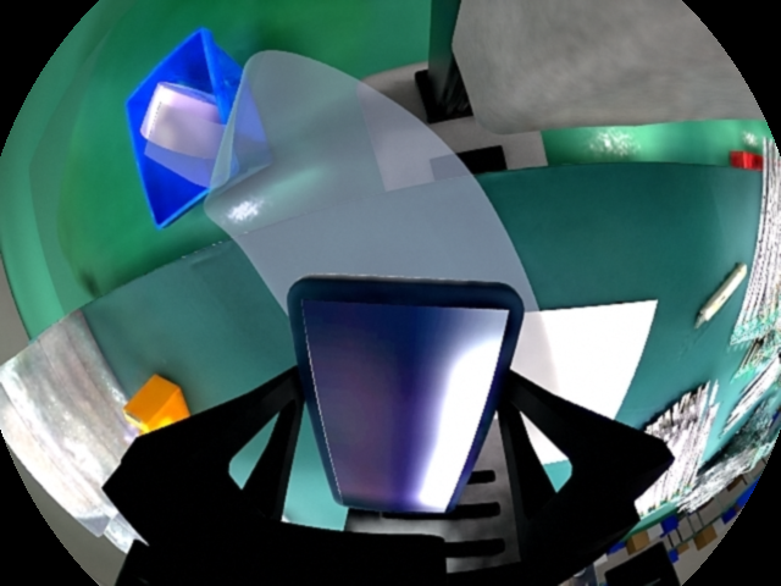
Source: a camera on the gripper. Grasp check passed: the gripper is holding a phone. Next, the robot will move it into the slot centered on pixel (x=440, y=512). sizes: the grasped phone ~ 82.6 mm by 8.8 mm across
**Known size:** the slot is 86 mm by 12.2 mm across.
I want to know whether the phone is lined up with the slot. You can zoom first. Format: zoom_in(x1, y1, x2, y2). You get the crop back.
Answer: zoom_in(180, 176, 590, 586)
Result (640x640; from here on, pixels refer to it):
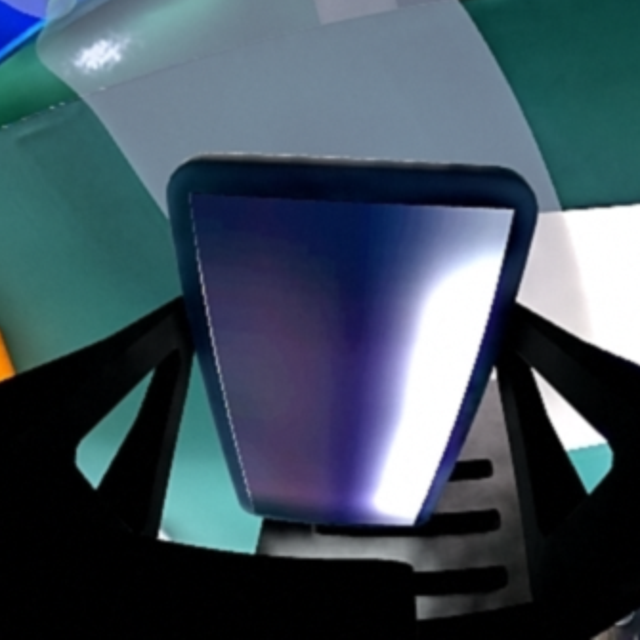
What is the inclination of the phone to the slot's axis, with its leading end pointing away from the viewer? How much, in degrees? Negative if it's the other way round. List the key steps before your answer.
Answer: If it were straight, the phone would be seen about 24° from end-on
It's seen about 23° from end-on
Its tail end leans 24 - 23 = 1° toward the viewer, so its leading end points away from the viewer
Answer: 1
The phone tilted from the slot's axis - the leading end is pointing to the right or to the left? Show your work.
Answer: Leading end at (333, 519)
50 mm back along its center line: (337, 469)
If it were straight, that would be at (325, 467)
The difference has a component of 11.9 px to the right
At about 2.74 px/mm, that's 11.9 / 2.74 = 4.3 mm
Its tail end leans asin(4.3 / 50) = 5° that way, so its leading end points to the left
Answer: Left
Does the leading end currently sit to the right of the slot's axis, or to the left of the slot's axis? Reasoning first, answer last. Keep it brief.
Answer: Leading end at (333, 519), slot at (406, 525)
Gap along the axis ≈ 4.0 mm
Pushed straight in, it lands at (334, 522)
Its miss has a component of 72.7 px to the left
Scale that way ≈ 2.23 px/mm
Offset = 72.7 / 2.23 = 32.6 mm
Answer: Left
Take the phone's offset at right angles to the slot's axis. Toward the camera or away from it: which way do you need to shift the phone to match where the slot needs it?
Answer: Toward
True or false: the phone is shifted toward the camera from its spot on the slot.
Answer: False
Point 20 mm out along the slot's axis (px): (409, 508)
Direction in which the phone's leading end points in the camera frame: [-0.01, 0.91, 0.40]
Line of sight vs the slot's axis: 23°
